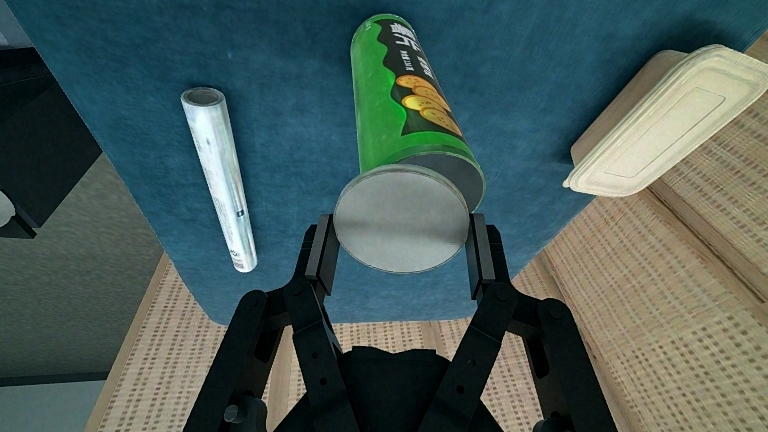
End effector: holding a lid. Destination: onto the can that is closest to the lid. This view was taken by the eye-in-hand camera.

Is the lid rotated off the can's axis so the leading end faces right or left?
right
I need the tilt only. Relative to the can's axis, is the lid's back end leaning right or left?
left
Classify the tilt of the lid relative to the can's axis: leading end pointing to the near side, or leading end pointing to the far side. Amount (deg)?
far side, 12.5°
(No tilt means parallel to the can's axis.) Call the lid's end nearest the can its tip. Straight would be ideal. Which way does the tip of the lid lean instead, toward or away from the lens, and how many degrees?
Away from the lens, 12.5°
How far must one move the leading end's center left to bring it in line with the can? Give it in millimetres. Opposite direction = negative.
-14.4
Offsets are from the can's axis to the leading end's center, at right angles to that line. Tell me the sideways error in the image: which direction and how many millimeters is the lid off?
Left, 14.4 mm
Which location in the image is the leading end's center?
[400, 221]
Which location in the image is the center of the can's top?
[423, 201]
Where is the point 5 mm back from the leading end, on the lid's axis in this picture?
[400, 227]
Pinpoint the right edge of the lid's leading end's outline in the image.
[468, 212]
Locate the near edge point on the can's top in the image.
[415, 153]
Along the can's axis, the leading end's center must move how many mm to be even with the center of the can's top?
9.3 mm
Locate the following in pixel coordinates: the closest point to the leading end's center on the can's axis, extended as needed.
[427, 214]
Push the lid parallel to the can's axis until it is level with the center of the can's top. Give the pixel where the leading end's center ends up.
[398, 208]
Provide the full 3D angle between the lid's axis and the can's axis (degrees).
15.0°
